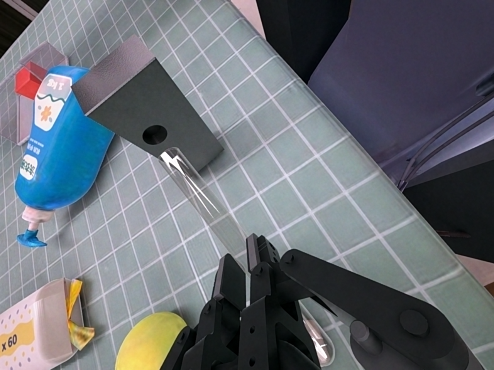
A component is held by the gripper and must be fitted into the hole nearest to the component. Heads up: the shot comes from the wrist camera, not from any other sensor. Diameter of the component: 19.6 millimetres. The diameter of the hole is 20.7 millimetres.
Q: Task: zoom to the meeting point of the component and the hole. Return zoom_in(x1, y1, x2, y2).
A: zoom_in(100, 90, 230, 220)
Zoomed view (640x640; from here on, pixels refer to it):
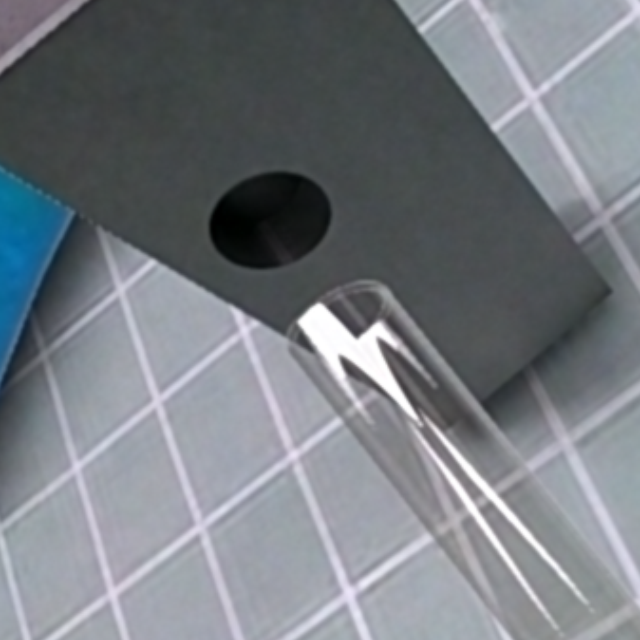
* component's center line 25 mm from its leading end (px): (427, 432)
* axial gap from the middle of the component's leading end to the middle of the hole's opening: 22.5 mm
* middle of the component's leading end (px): (338, 319)
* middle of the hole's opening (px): (272, 222)
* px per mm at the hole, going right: 6.0
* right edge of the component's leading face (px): (387, 288)
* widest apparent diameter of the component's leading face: 120 px
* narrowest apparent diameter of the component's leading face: 56 px

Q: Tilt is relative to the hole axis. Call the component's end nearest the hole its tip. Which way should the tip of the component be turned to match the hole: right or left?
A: Right

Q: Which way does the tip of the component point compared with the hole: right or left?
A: Left

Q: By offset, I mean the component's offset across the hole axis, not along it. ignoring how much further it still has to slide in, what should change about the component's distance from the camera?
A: make it closer

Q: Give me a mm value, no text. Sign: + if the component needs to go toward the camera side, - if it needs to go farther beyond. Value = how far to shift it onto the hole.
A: 3.5

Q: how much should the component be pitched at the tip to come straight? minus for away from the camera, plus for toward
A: -14°
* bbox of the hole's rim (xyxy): [208, 171, 331, 269]
